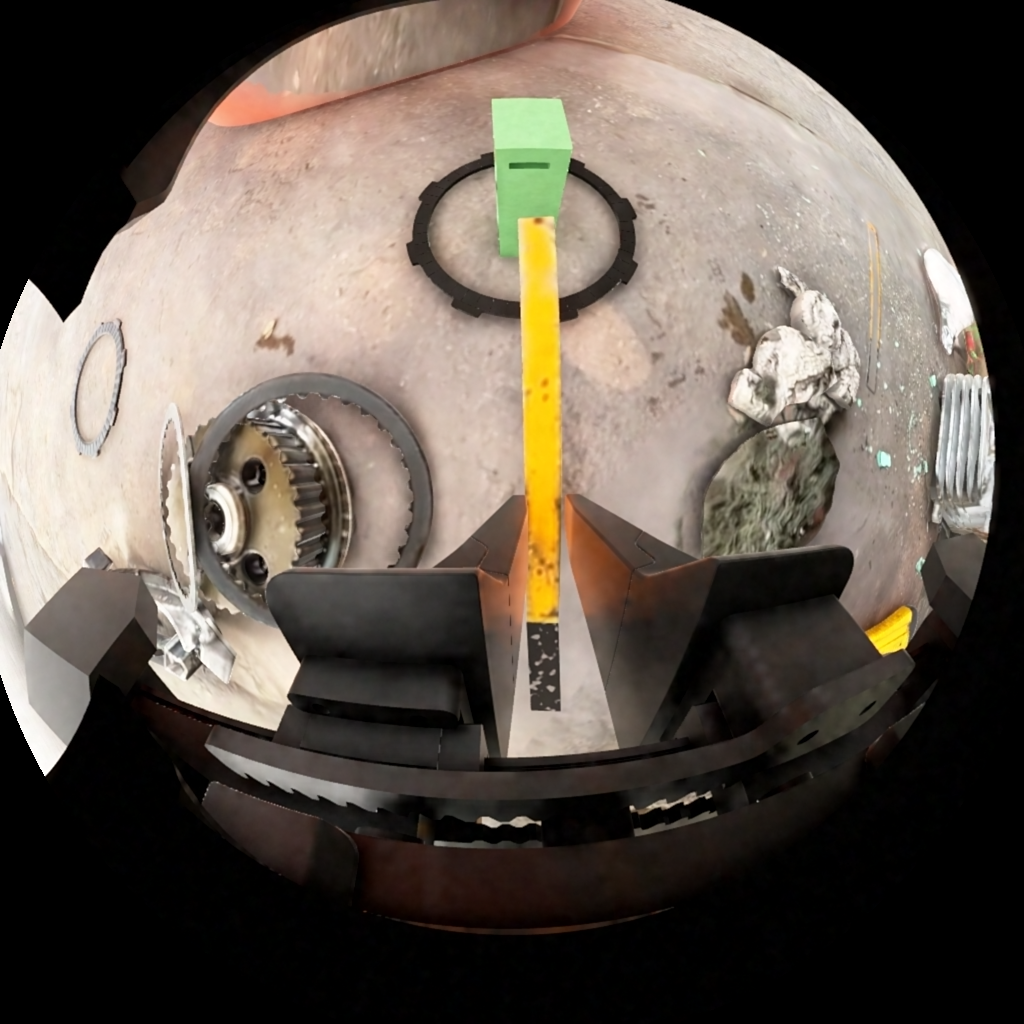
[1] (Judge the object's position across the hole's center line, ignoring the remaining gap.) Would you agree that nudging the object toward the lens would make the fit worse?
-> No
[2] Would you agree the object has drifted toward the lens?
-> No
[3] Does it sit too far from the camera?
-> Yes.
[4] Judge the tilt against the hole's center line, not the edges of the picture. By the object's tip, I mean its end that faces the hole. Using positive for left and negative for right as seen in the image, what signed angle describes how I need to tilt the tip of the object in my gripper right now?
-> 2°
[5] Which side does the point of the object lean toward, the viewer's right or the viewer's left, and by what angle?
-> The viewer's right, 2°
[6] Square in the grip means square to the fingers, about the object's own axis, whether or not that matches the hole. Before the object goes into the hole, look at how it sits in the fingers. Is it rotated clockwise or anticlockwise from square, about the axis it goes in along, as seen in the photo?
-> It's rotated anticlockwise from square.
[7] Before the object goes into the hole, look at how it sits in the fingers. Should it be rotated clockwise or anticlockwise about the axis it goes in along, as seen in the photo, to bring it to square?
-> It should be rotated clockwise.
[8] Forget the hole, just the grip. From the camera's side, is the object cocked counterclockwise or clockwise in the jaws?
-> counterclockwise
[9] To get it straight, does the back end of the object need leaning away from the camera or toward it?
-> Toward the camera
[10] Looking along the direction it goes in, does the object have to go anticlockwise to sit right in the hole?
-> No
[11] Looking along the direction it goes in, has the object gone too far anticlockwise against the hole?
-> Yes
